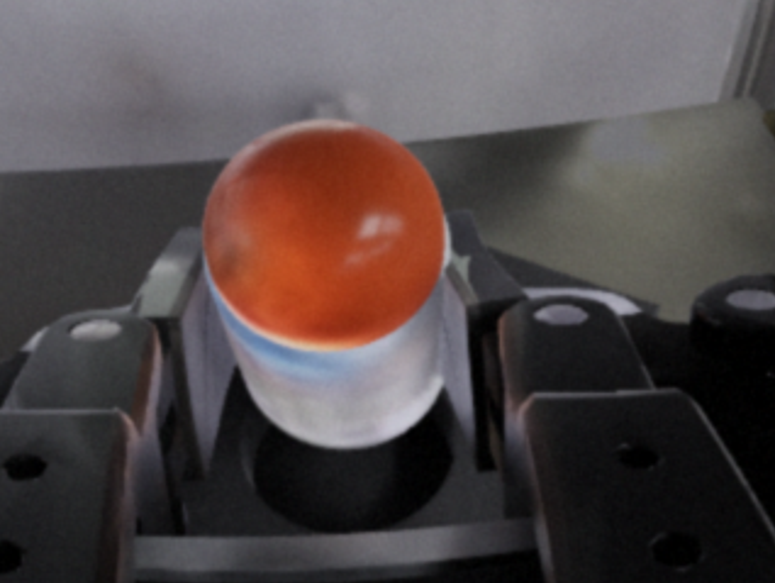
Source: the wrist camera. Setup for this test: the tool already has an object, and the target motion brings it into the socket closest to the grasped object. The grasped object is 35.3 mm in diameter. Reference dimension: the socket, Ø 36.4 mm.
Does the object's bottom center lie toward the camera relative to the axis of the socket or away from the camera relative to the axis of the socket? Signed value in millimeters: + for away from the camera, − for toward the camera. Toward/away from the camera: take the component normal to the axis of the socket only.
+13.0
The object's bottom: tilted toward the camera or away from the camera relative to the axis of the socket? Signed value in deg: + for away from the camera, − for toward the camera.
+14.7
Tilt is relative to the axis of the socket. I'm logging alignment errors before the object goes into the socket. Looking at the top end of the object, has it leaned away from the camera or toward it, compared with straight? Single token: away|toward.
toward
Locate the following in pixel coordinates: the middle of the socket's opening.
x=346, y=436
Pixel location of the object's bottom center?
x=344, y=354
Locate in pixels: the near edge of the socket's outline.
x=363, y=533
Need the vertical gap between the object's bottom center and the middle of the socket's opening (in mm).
6.4
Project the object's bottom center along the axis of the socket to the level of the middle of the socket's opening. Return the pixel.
x=347, y=373
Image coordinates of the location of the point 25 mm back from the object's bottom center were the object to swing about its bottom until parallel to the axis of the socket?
x=331, y=264
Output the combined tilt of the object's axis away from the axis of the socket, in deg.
14.7
